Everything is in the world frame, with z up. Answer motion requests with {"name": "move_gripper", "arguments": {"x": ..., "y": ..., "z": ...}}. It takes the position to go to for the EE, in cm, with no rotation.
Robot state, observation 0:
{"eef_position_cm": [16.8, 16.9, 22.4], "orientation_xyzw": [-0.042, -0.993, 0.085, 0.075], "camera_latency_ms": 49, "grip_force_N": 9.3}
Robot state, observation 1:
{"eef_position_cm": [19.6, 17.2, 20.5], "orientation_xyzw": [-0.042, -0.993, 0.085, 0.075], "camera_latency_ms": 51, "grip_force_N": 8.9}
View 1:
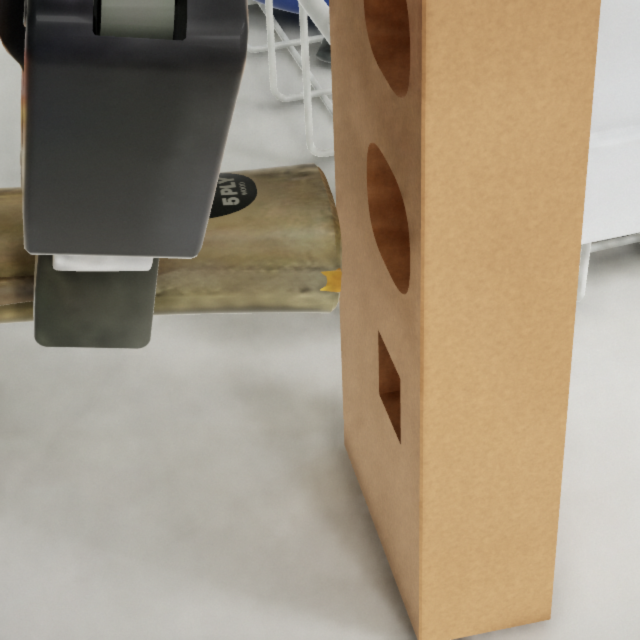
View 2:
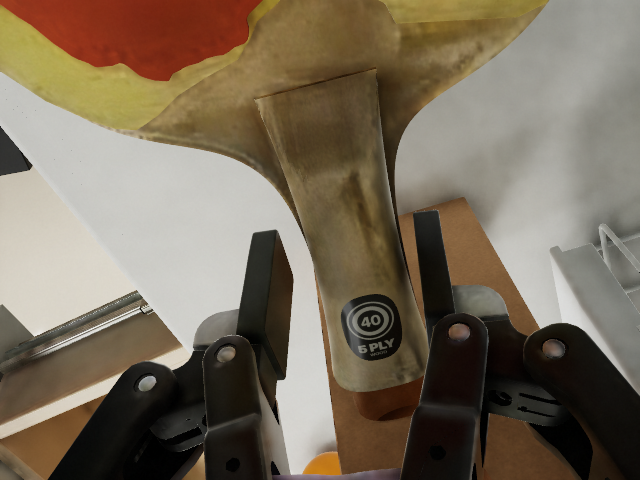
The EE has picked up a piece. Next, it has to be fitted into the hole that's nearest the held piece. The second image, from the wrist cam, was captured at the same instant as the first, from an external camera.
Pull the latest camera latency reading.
51 ms

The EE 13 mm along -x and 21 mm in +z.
{"name": "move_gripper", "arguments": {"x": 18.3, "y": 17.2, "z": 22.6}}
